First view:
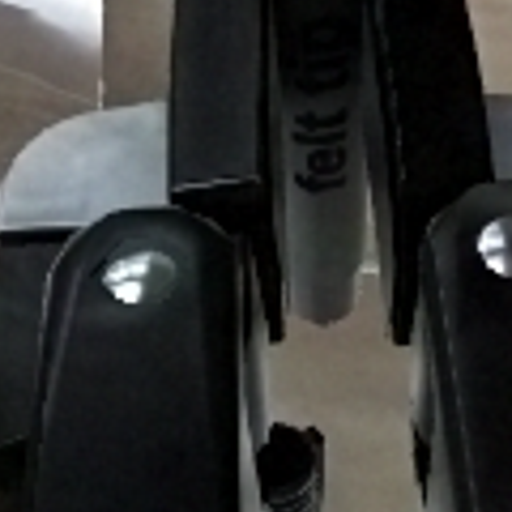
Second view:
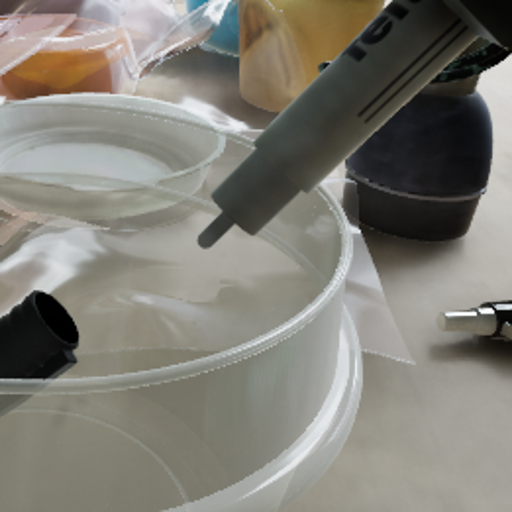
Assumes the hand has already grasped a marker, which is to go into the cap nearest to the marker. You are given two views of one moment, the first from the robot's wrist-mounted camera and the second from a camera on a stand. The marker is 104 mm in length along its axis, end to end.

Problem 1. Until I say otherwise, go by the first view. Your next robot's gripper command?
Tilt the marker's back end 7 degrees to the far side, pivoting on its leading end. Shift the marker 7.6 mm left and 1.4 mm to the near side. Then push it straight in.
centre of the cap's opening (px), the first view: (273, 456)
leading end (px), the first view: (323, 324)
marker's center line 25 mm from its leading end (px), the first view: (320, 204)
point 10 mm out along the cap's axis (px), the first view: (271, 417)
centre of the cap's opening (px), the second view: (56, 317)
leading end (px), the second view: (199, 246)
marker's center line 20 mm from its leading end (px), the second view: (295, 152)
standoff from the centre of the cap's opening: 28.4 mm
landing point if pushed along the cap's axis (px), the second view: (65, 350)
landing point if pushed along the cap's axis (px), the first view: (325, 444)
